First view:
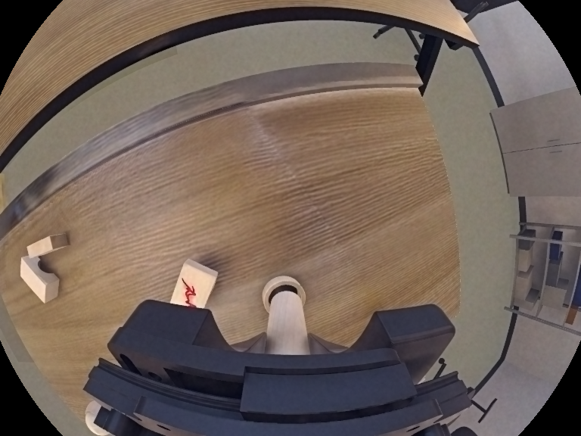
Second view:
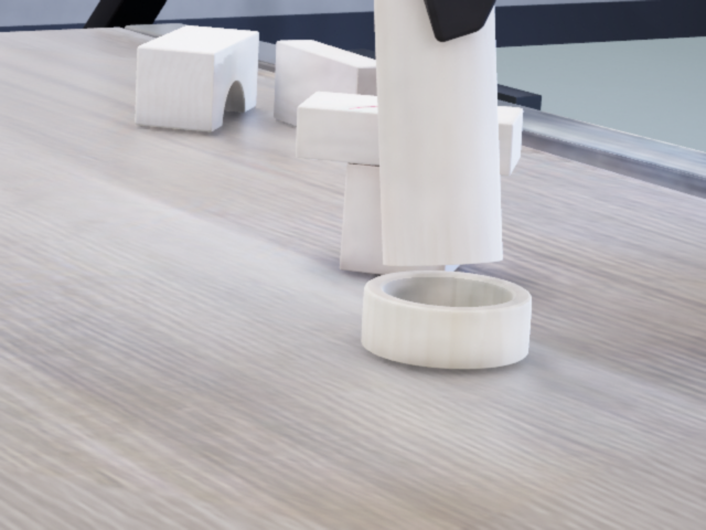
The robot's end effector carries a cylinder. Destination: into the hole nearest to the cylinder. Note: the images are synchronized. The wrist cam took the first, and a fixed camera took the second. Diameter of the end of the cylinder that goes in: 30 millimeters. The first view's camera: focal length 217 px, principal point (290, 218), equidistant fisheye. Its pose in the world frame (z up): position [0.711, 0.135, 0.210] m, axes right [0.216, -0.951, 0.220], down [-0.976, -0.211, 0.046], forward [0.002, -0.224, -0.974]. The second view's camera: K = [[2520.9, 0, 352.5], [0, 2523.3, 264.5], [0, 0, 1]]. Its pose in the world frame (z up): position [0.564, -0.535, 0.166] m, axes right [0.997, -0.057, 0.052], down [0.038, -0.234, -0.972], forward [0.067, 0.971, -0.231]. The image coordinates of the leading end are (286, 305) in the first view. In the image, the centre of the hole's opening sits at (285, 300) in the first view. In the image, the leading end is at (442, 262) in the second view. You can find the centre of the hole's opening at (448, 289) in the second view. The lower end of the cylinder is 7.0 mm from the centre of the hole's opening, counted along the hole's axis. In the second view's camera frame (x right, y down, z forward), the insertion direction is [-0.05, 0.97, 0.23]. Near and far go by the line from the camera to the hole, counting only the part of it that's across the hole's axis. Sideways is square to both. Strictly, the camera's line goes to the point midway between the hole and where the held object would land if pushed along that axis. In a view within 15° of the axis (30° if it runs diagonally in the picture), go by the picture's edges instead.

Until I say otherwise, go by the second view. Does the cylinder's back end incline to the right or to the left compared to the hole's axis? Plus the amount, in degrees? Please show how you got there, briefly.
Leading end at (442, 262)
50 mm back along its center line: (435, 62)
If it were straight, that would be at (455, 64)
The difference has a component of 20.3 px to the left
At about 4.04 px/mm, that's 20.3 / 4.04 = 5.0 mm
Its back end leans asin(5.0 / 50) = 6° that way, so its leading end points to the right
Final answer: left, 6 deg

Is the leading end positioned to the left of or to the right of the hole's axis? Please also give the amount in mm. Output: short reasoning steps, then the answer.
Leading end at (442, 262), hole at (448, 289)
Gap along the axis ≈ 7.0 mm
Pushed straight in, it lands at (441, 289)
Its miss has a component of 7.2 px to the left
Scale that way ≈ 3.98 px/mm
Offset = 7.2 / 3.98 = 1.8 mm
Final answer: left, 1.8 mm

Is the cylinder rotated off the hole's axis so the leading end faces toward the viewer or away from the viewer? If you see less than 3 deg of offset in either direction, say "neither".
toward
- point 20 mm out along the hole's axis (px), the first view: (289, 309)
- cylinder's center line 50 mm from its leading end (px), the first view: (286, 334)
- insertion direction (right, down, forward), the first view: [-0.22, -0.05, 0.97]
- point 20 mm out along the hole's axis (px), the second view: (453, 211)
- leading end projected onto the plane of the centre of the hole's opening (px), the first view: (284, 302)
